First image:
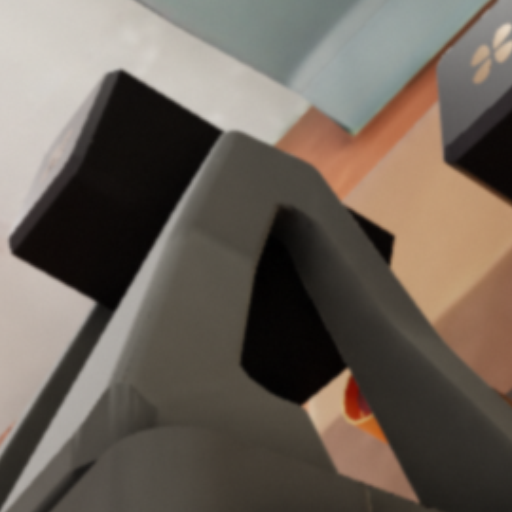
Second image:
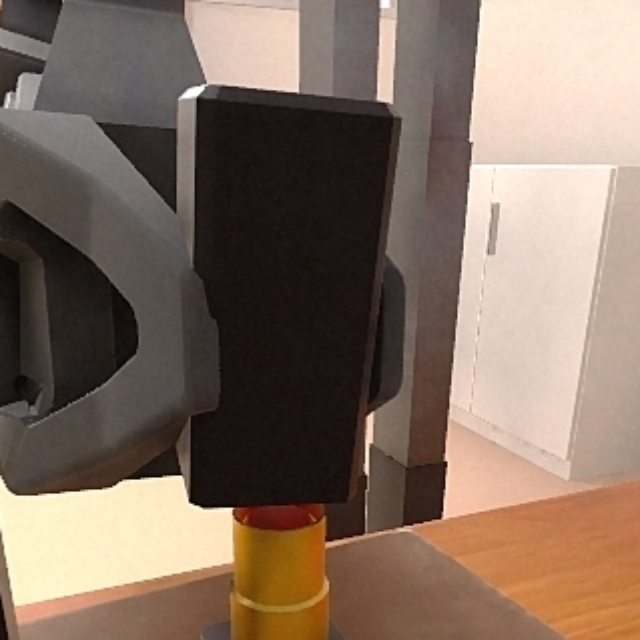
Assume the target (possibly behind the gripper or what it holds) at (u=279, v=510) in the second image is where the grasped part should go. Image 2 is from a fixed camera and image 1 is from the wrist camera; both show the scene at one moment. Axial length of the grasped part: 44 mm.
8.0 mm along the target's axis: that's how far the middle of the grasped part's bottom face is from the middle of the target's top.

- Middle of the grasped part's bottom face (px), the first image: [341, 322]
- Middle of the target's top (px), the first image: [372, 379]
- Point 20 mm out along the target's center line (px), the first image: [252, 309]
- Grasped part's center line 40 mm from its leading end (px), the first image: [83, 170]
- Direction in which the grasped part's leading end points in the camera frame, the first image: [0.83, 0.50, 0.23]
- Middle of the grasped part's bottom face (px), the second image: [261, 468]
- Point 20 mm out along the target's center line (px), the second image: [277, 372]
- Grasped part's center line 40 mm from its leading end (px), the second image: [281, 134]
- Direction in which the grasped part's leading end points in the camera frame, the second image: [-0.08, 0.90, 0.42]
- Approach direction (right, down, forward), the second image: [-0.01, 0.92, 0.39]
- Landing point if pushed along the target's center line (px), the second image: [262, 523]
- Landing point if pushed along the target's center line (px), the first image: [388, 349]
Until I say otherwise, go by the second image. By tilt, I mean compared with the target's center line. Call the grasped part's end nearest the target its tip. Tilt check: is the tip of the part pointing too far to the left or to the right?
left
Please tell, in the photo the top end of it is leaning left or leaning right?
right
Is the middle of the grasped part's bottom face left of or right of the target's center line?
Left
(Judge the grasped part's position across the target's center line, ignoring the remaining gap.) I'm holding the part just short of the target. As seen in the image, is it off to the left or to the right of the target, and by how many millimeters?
To the left, 2 mm
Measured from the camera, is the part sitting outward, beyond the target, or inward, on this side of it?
Inward
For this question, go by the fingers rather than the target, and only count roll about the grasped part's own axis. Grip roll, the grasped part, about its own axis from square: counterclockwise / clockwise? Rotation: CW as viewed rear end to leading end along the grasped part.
Clockwise
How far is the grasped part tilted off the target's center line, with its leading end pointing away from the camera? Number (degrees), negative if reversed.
3
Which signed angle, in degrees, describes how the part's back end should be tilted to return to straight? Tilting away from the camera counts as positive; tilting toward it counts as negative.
+3°
